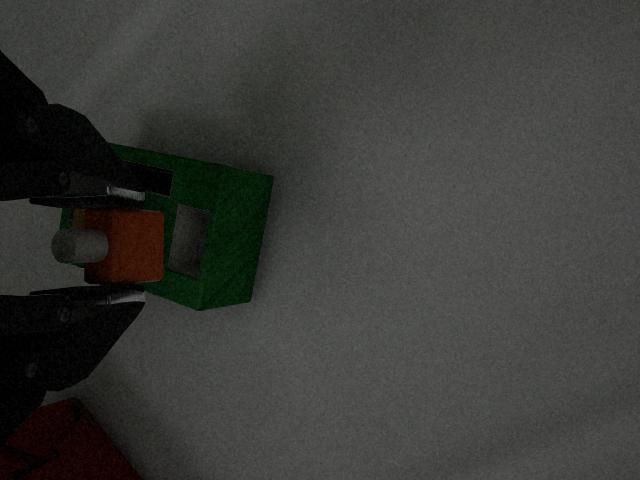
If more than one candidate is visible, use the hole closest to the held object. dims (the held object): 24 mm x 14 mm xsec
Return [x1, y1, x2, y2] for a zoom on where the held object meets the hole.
[20, 150, 270, 400]
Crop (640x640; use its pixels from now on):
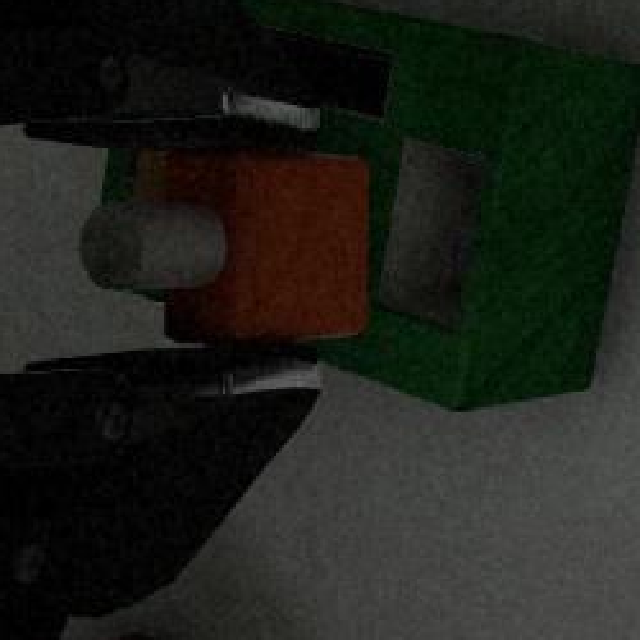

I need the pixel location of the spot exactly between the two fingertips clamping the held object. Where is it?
(225, 245)

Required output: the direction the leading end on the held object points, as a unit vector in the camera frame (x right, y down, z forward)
[0.38, 0.01, 0.93]

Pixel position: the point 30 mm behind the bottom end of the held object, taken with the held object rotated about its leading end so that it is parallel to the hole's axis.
(140, 246)

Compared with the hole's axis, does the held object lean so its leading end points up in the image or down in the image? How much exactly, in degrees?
0°

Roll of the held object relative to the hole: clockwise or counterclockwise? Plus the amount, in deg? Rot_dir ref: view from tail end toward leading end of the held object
Counterclockwise, 12°

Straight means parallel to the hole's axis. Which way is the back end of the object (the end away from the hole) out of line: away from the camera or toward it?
Toward it

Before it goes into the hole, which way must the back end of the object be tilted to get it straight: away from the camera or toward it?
The back end must be tilted 5° away from the camera.

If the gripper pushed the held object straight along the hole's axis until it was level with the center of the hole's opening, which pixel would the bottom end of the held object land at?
(434, 245)

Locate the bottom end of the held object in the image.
(336, 245)

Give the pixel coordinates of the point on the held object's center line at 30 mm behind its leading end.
(155, 245)

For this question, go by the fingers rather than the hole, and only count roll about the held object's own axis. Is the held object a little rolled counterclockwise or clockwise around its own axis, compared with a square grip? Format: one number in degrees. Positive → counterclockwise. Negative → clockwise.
-1

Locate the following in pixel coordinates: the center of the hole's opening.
(426, 232)

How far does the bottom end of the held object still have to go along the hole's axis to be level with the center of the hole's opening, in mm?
19.7 mm

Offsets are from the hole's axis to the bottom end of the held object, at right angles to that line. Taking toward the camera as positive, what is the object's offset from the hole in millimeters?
1.6 mm

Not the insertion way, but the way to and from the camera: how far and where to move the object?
1.6 mm farther from the camera
